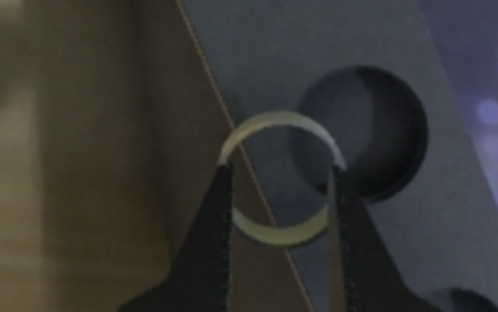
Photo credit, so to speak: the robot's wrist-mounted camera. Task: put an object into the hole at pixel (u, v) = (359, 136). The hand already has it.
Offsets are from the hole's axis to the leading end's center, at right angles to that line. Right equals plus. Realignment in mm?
14 mm
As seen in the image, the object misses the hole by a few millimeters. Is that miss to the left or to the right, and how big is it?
To the left, 14 mm
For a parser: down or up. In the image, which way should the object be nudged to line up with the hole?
up
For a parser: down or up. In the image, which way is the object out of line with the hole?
down
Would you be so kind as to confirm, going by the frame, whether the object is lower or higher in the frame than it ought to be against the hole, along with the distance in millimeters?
Lower, 5 mm
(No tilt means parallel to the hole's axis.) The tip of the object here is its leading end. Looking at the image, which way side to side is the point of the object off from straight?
Right
